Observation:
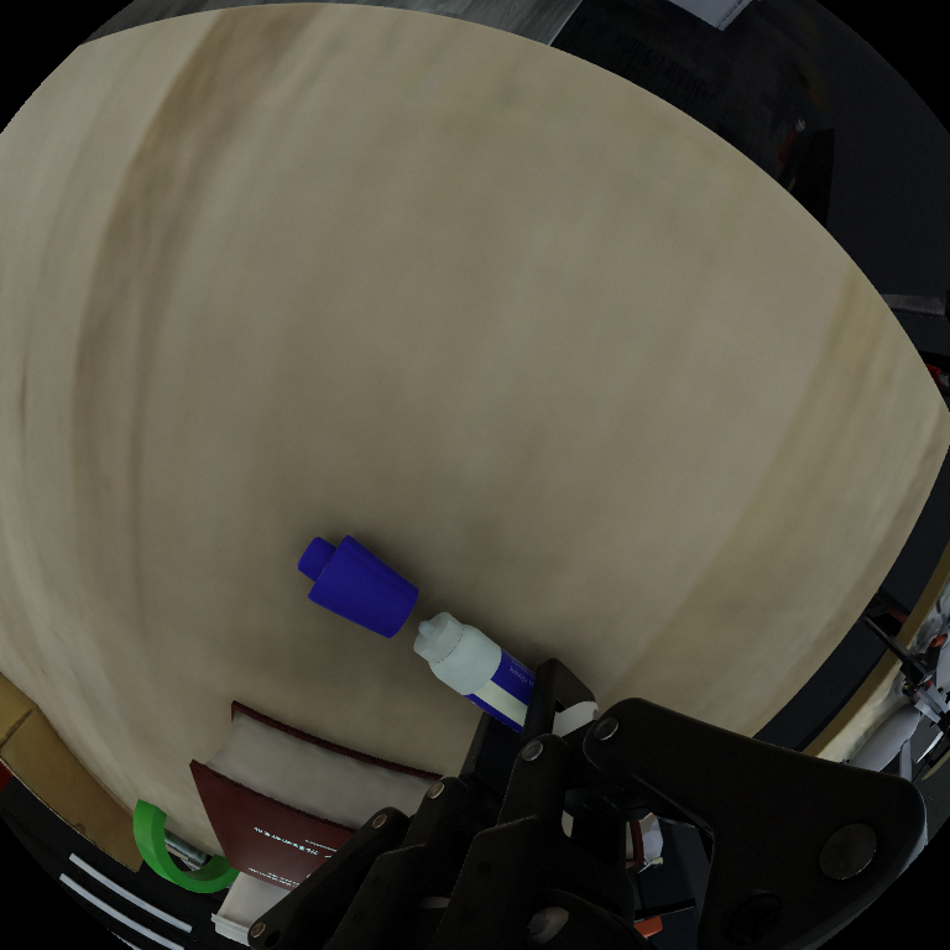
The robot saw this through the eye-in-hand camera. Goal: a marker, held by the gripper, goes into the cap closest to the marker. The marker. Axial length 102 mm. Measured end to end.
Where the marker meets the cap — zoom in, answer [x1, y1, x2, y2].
[360, 540, 630, 810]
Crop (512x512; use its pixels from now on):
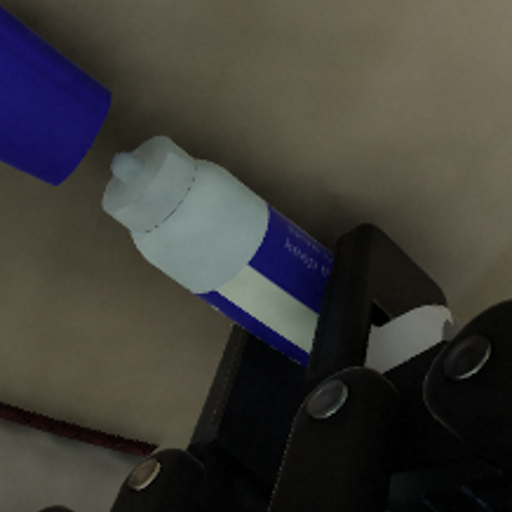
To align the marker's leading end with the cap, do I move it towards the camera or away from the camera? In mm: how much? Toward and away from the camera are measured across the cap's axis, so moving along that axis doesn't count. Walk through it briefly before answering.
Leading end at [114, 157], cap at [80, 137]
Gap along the axis ≈ 5.4 mm
Pushed straight in, it lands at [80, 137]
Its miss has a component of 0.3 px away from the camera
Scale that way ≈ 1.61 px/mm
Offset = 0.3 / 1.61 = 0.2 mm
Answer: towards, 0.2 mm
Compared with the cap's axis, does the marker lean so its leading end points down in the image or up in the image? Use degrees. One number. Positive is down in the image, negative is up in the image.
-9
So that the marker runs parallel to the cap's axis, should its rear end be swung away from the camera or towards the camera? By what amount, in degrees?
towards, 4°
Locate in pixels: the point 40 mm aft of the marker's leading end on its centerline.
[308, 303]
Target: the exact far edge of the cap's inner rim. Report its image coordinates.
[71, 132]
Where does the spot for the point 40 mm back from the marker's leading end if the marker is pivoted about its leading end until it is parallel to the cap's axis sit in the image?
[339, 273]
